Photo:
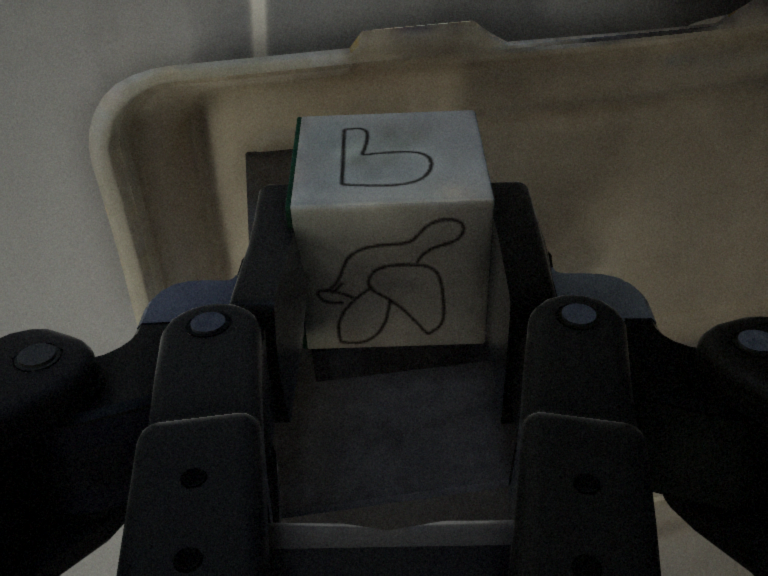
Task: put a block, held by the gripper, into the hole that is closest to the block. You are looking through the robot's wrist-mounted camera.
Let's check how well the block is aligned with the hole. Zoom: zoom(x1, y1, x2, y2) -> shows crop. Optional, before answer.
zoom(260, 20, 640, 400)
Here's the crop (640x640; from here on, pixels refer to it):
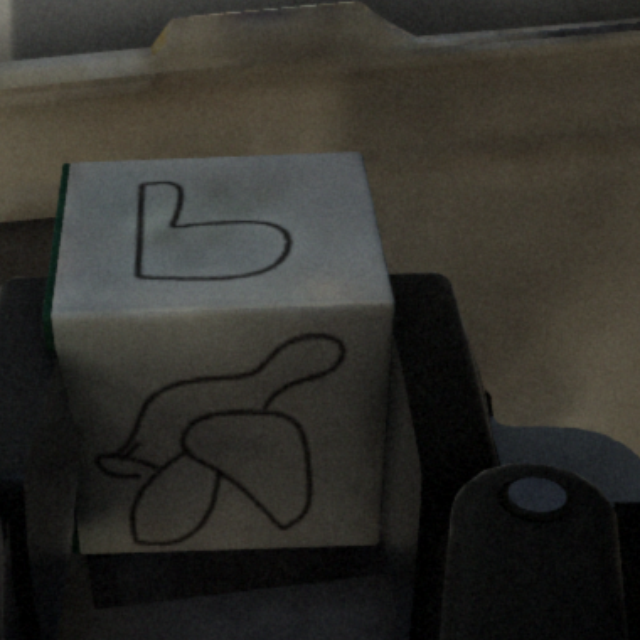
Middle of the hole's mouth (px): (224, 504)
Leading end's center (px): (222, 461)
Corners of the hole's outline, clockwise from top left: (69, 445), (336, 416), (402, 572), (90, 610)
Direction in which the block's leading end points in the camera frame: [0.04, 0.77, 0.63]
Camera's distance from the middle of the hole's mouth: 15.7 cm
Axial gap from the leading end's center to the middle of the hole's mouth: 6.2 mm
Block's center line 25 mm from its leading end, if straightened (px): (217, 256)
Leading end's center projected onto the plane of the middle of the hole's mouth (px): (224, 506)

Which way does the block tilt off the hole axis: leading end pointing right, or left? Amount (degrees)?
Right, 1 degree

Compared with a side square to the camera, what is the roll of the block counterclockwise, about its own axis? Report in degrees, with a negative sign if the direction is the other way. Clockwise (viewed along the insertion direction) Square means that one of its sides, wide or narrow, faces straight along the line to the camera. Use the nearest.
-1

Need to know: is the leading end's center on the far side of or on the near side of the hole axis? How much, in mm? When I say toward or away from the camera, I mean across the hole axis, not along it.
Near side, 0.4 mm

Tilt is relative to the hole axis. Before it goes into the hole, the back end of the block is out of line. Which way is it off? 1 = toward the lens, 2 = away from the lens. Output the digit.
1

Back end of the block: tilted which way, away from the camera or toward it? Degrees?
Toward the camera, 4°

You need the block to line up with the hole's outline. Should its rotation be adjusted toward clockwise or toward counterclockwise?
It should be adjusted toward counterclockwise.

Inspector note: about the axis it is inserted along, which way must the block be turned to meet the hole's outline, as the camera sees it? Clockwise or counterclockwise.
counterclockwise

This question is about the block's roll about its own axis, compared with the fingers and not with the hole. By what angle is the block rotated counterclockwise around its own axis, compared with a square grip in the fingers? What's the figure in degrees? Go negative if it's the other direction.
1
